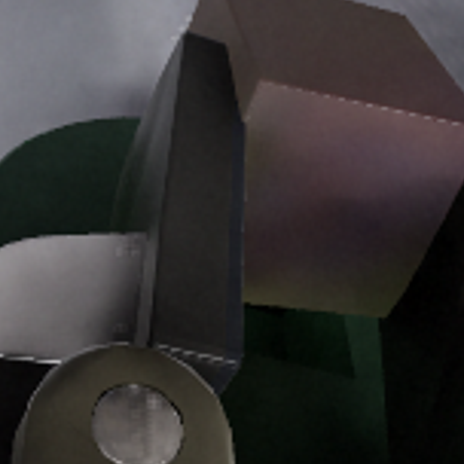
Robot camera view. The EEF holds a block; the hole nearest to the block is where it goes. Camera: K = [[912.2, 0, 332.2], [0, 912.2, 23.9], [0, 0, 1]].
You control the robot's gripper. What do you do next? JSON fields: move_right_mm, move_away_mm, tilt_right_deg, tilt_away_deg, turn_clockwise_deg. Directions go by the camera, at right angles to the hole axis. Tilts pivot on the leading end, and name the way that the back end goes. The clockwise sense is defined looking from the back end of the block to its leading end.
{"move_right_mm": 0.6, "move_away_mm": 2.4, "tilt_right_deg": 3, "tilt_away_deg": 1, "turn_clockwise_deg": 10}
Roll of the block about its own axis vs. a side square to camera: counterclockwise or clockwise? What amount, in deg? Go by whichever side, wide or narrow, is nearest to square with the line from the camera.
27° counterclockwise
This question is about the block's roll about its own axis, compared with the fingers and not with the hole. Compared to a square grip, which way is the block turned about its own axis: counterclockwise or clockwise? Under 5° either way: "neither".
Counterclockwise
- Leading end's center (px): (260, 229)
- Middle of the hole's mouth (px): (243, 271)
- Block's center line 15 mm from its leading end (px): (308, 121)
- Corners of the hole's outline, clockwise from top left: (146, 178), (327, 234), (356, 379), (131, 320)
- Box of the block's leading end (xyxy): [141, 147, 391, 320]
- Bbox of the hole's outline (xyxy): [131, 178, 356, 379]
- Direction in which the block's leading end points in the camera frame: [-0.38, 0.86, 0.34]
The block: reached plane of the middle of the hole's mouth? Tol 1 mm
No
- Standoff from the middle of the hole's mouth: 7.7 mm
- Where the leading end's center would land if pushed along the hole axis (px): (233, 280)
